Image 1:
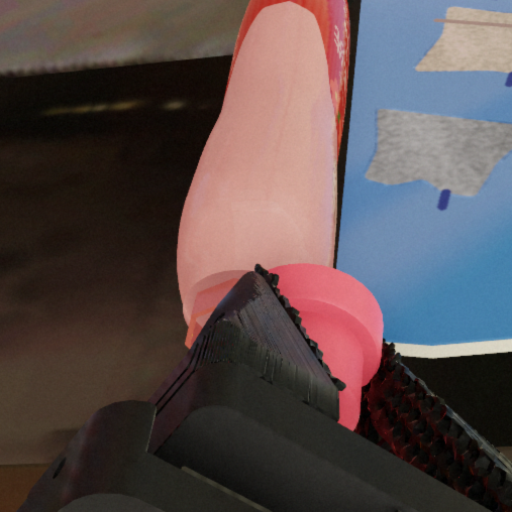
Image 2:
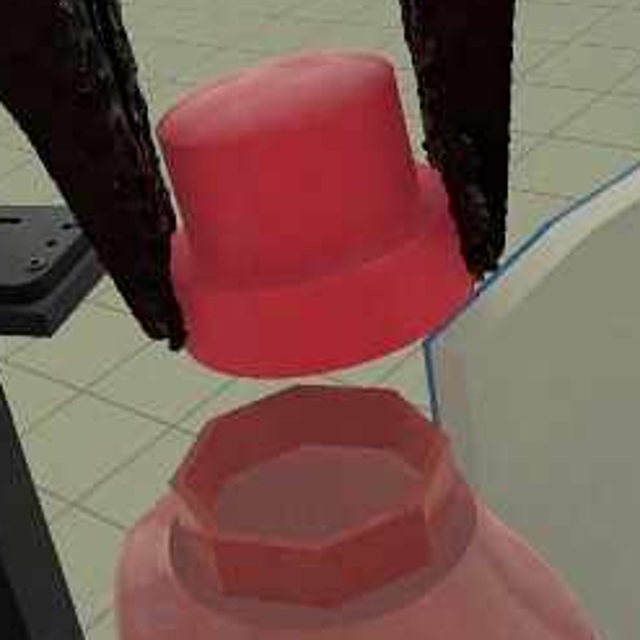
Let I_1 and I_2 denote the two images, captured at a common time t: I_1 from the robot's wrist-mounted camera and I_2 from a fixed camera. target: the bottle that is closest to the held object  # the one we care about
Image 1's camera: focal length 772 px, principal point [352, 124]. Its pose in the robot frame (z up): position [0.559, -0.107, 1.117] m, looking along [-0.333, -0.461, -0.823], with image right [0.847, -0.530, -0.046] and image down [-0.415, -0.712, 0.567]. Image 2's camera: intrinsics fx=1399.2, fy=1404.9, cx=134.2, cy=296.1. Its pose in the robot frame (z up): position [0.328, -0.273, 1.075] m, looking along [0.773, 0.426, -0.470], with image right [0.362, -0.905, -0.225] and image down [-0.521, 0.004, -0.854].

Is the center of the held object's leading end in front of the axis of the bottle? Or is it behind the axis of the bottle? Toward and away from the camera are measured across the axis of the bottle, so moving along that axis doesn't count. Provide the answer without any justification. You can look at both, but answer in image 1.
In front
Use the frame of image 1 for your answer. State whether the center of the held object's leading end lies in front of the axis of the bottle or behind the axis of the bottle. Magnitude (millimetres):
In front, 18.3 mm
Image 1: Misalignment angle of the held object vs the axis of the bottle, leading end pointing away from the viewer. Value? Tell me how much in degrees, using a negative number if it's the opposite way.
+5
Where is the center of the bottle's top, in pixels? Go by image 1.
[241, 341]
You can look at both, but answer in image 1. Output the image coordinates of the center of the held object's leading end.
[308, 321]
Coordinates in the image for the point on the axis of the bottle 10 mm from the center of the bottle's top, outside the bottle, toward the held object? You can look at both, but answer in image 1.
[235, 373]
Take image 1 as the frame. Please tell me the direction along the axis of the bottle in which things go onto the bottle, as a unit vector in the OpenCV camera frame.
[0.05, -0.57, 0.82]
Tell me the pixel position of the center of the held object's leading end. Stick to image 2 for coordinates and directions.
[325, 298]
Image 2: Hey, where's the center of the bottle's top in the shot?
[307, 459]
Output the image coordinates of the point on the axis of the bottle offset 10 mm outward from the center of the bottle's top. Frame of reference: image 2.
[291, 383]
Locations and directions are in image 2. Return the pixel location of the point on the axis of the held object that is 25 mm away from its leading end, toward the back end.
[274, 107]
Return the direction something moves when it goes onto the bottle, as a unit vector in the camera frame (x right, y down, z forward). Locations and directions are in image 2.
[0.23, 0.85, 0.47]
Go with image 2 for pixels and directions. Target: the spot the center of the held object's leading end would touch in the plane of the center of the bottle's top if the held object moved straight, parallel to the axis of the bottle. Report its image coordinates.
[333, 339]
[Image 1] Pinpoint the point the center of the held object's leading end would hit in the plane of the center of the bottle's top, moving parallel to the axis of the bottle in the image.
[310, 303]
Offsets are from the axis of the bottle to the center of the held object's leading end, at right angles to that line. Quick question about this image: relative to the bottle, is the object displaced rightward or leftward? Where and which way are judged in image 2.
It's displaced rightward.
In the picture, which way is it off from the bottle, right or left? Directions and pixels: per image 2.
right
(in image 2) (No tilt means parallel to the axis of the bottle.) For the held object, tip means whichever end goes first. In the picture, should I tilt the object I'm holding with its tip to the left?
Yes
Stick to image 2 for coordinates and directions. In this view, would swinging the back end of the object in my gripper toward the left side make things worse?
Yes
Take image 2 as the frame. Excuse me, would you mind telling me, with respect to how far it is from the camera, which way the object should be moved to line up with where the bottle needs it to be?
Nearer the camera
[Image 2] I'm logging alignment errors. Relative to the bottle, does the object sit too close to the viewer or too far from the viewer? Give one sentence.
It sits too far from the viewer.
